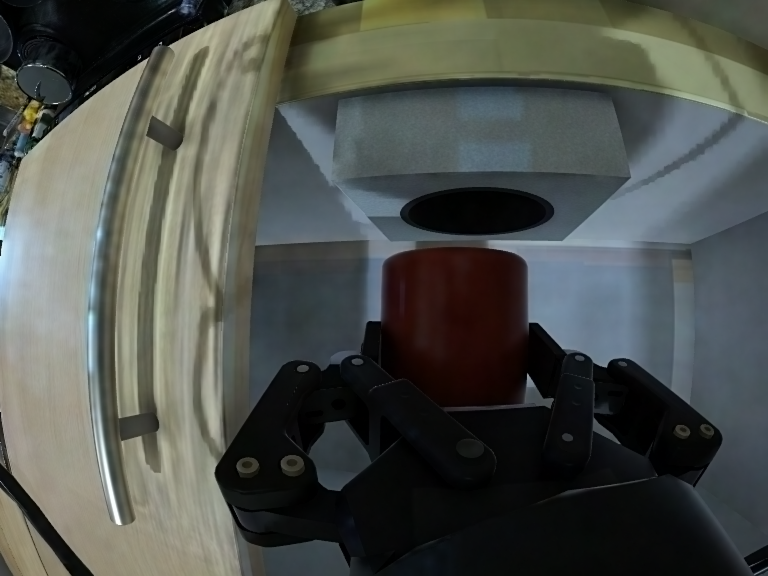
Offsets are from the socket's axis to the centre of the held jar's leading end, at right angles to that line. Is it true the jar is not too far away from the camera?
Yes

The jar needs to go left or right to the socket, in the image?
Right

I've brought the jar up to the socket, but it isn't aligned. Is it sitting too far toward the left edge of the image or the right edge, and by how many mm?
The left edge, 12.0 mm
